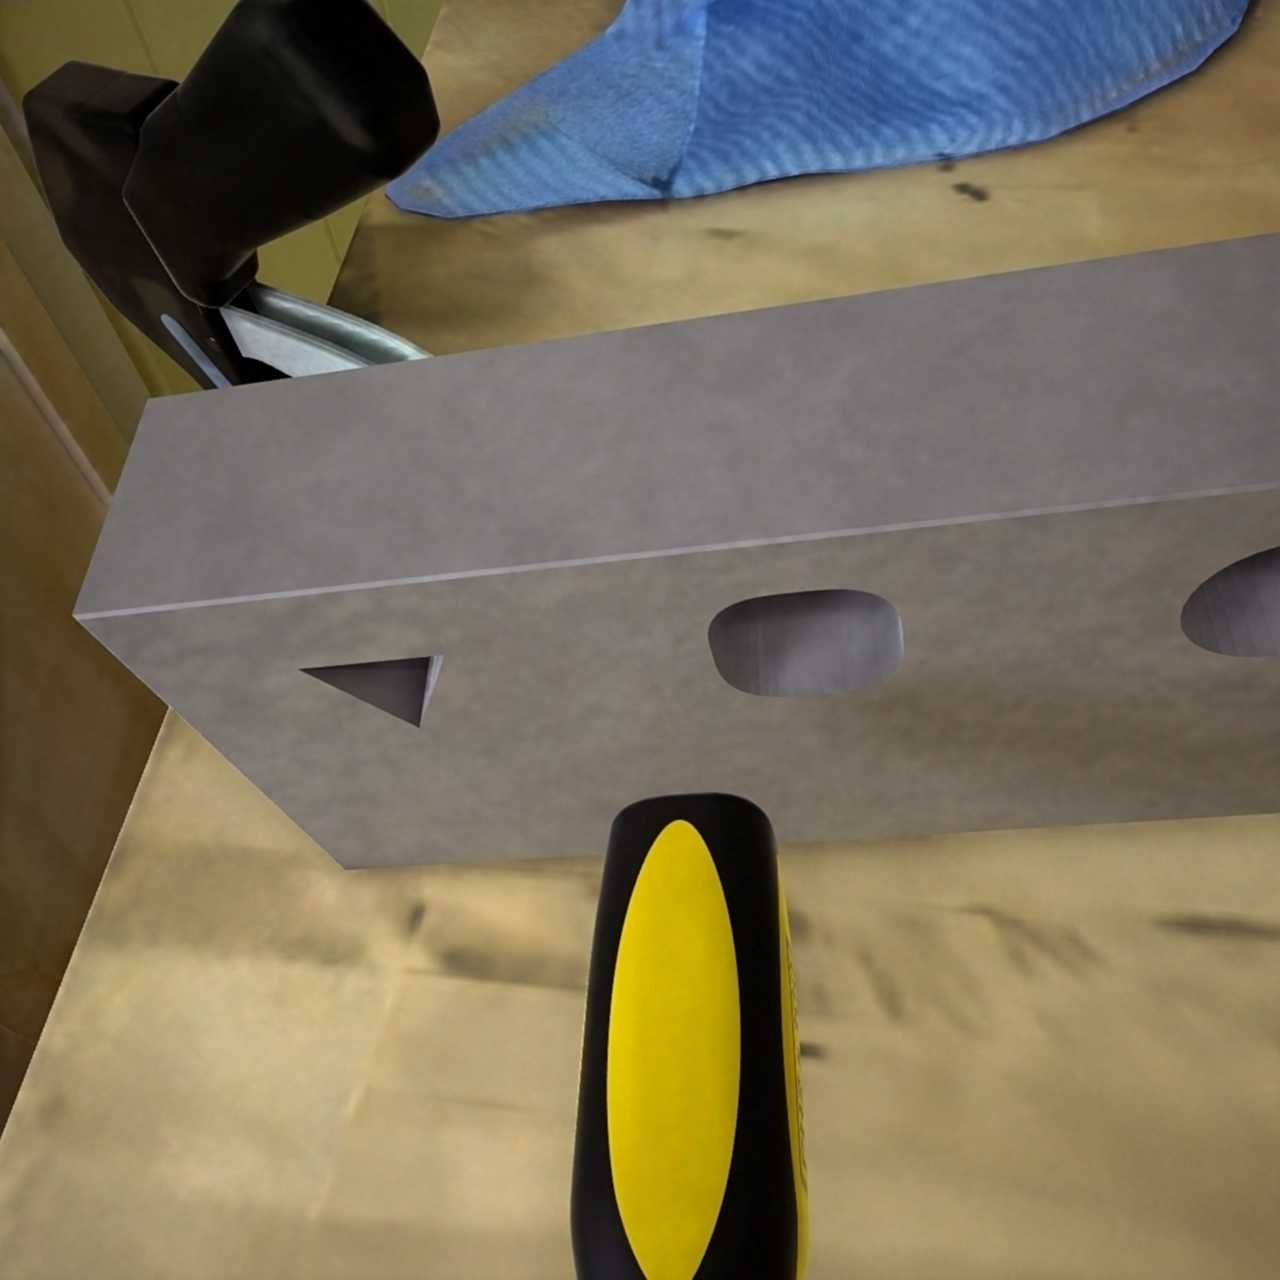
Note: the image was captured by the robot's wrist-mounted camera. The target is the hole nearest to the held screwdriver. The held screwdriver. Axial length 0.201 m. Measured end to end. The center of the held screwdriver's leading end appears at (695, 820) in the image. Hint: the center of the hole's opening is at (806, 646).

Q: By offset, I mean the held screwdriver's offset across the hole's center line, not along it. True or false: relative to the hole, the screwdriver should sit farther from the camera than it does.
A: False
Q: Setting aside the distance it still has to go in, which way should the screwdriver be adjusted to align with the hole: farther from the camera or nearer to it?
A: Nearer
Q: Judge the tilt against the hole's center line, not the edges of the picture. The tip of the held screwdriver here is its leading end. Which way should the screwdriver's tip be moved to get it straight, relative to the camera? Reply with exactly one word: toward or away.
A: toward
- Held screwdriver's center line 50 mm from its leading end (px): (691, 1201)
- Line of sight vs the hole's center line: 57°
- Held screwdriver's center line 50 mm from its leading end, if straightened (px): (693, 1208)
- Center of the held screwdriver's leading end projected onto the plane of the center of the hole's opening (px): (695, 665)
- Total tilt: 4°
